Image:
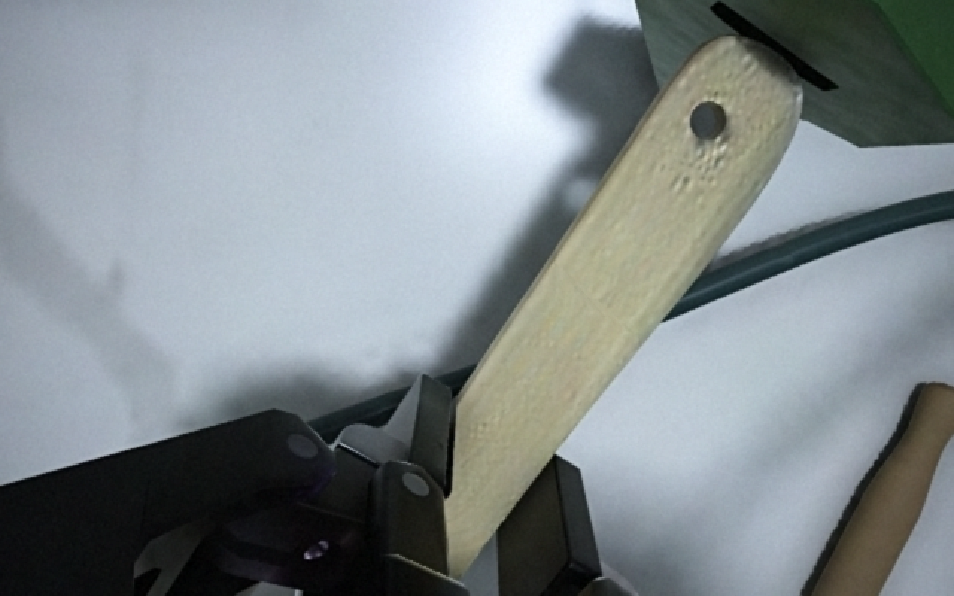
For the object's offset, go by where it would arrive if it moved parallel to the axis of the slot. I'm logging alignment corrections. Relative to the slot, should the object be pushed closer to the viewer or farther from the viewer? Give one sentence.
It should be pushed farther from the viewer.
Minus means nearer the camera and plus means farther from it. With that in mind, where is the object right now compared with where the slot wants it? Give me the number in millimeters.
-4.4 mm
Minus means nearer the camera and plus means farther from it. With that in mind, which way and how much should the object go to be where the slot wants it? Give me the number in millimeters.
+4.4 mm
